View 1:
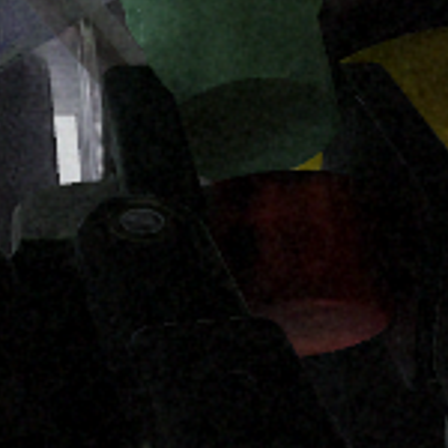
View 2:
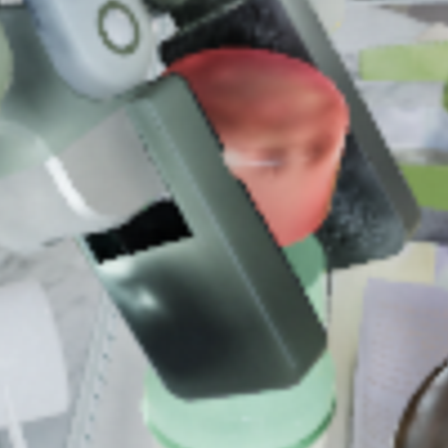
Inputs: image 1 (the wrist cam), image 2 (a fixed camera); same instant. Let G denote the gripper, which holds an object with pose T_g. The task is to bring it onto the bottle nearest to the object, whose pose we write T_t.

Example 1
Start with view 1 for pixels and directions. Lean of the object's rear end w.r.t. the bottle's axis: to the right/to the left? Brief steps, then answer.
Leading end at (267, 209)
10 mm back along its center line: (282, 299)
If it were straight, that would be at (285, 293)
The difference has a component of 3.8 px to the left
At about 9.35 px/mm, that's 3.8 / 9.35 = 0.4 mm
Its rear end leans asin(0.4 / 10) = 2° that way, so its leading end points to the right
So: Left
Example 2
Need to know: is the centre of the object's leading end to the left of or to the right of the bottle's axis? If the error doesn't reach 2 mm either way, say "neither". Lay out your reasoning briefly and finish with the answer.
Leading end at (267, 209), bottle at (249, 132)
Gap along the axis ≈ 10.4 mm
Pushed straight on, it lands at (251, 131)
Its miss has a component of 1.8 px to the right
Scale that way ≈ 8.49 px/mm
Offset = 1.8 / 8.49 = 0.2 mm
So: neither
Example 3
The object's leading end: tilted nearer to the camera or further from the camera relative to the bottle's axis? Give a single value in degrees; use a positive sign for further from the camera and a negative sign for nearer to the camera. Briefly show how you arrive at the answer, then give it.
Leading end at (267, 209)
10 mm back along its center line: (282, 299)
If it were straight, that would be at (285, 293)
The difference has a component of 6.9 px further from the camera
At about 4.34 px/mm, that's 6.9 / 4.34 = 1.6 mm
Its rear end leans asin(1.6 / 10) = 9° that way, so its leading end points nearer to the camera
So: -9
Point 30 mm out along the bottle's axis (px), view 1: (301, 383)
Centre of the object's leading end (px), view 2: (236, 188)
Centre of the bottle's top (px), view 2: (238, 259)
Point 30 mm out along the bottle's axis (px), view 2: (229, 40)
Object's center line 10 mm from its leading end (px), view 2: (245, 119)
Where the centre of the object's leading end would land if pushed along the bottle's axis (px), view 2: (238, 258)
